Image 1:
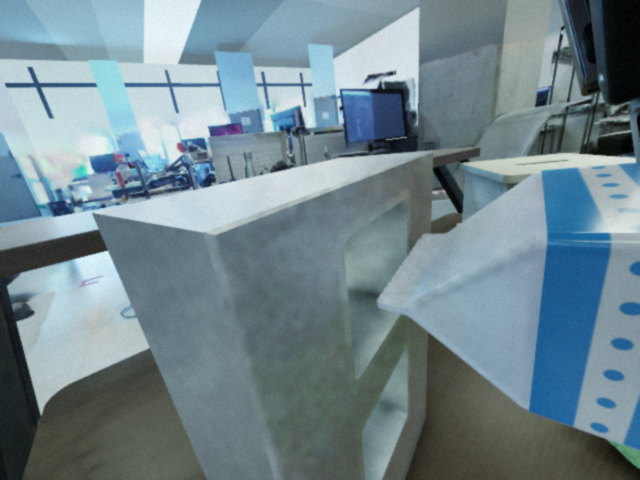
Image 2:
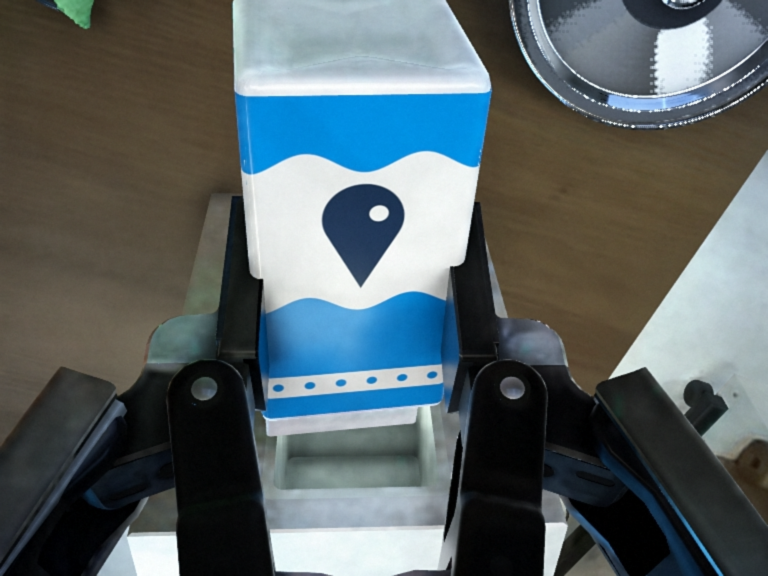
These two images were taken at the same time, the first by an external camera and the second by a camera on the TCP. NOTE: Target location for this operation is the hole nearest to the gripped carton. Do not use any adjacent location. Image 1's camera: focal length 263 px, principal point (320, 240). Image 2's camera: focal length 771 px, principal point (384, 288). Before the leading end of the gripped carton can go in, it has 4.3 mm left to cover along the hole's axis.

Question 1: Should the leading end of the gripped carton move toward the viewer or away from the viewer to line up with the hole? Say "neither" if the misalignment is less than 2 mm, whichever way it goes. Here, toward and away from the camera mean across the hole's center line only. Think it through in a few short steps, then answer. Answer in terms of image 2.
Image 2: leading end at (341, 427), hole at (355, 425)
Image 1: leading end at (402, 264), hole at (384, 281)
Let g be the gap along the axis, d the offset away from image 2's camera, and s the offset to the right in image 2
s ≈ -3.6 mm
In image 2 it looks -0.4 mm out along the axis: 0.68 g + 0.73 d + 0.01 s = -0.4
In image 1 it looks -5.7 mm across the axis (down is positive): 0.86 d + 0.51 s = -5.7
Solving: g = 4.3 mm, d = -4.5 mm
Answer: Away

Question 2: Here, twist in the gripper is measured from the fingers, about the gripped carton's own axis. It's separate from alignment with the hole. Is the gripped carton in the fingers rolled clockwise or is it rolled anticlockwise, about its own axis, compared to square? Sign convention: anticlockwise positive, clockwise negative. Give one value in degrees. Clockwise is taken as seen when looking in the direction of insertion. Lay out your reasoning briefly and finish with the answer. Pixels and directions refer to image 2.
Across its leading end, its midline runs from (267, 433) to (413, 420)
Square in the fingers, that would run from (267, 427) to (414, 426)
So it's rolled about 6° anticlockwise
Answer: 6

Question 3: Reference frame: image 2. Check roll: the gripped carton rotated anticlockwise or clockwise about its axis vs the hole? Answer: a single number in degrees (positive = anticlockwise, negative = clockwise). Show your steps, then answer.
Across its leading end, its midline runs from (267, 433) to (413, 420)
Matched to the hole, that would run from (267, 427) to (414, 426)
So it's rolled about 6° anticlockwise
Answer: 6

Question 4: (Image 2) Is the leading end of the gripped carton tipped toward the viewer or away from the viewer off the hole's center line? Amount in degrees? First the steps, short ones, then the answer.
Leading end at (341, 427)
50 mm back along its center line: (345, 279)
If it were straight, that would be at (342, 269)
The difference has a component of 9.7 px toward the viewer
At about 2.73 px/mm, that's 9.7 / 2.73 = 3.6 mm
Its back end leans asin(3.6 / 50) = 4° that way, so its leading end points away from the viewer
Answer: 4° away

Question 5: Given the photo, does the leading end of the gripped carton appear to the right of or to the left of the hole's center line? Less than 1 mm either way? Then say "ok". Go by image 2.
Left

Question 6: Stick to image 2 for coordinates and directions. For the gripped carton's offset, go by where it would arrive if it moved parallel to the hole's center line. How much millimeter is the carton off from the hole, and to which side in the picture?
3.6 mm to the left

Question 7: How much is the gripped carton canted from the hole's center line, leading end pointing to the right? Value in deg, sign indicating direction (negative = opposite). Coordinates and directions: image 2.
-1

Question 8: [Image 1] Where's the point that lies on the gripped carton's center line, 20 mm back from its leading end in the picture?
(482, 273)

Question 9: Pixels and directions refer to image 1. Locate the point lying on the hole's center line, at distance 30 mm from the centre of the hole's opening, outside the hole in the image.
(506, 307)

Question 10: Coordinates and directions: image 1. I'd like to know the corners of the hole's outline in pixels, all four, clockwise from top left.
(342, 241), (407, 197), (407, 303), (356, 383)

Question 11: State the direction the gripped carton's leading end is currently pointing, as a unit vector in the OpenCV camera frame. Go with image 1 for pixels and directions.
[-0.79, -0.05, 0.61]

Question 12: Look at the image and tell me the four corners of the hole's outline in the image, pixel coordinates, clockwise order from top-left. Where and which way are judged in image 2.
(281, 372), (425, 371), (441, 486), (272, 489)

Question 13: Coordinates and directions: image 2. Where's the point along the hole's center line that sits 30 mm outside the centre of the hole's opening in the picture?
(357, 340)

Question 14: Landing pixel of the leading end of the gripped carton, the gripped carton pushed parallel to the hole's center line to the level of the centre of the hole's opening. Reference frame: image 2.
(341, 438)

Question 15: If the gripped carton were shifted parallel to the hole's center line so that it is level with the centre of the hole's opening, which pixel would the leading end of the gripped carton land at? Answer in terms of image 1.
(388, 262)
